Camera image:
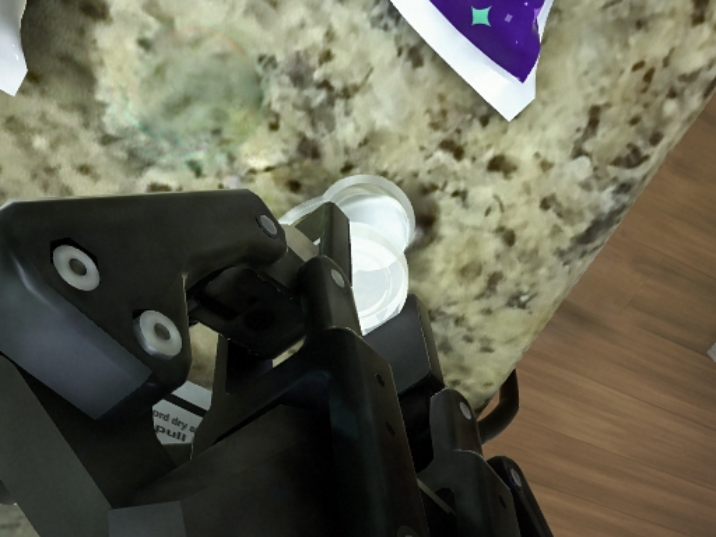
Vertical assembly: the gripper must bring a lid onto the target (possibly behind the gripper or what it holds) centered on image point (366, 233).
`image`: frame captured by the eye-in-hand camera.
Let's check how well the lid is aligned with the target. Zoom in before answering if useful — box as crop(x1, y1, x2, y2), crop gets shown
crop(260, 180, 500, 420)
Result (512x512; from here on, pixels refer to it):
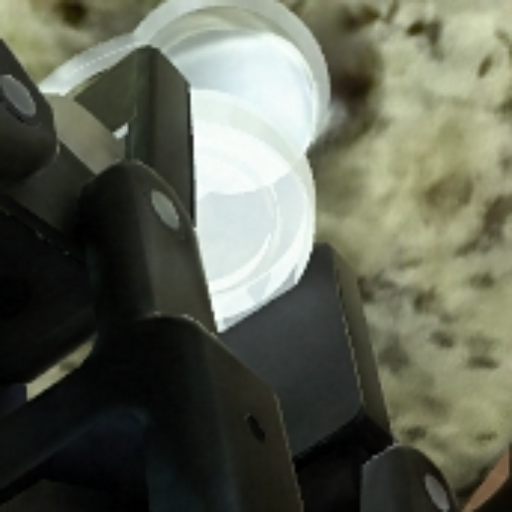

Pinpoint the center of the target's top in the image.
(225, 113)

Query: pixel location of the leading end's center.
(190, 201)

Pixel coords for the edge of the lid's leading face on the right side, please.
(315, 192)

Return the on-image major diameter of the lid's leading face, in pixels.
249 px

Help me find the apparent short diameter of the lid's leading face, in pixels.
214 px

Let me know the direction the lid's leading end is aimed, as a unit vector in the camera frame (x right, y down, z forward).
[0.02, -0.51, 0.86]

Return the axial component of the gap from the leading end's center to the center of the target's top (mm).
22.3 mm

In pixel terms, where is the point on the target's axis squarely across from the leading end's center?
(236, 186)

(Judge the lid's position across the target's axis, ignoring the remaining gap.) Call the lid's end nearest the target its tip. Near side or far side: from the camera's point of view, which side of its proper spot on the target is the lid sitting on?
Far side

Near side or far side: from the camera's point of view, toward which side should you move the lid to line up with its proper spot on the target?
Near side
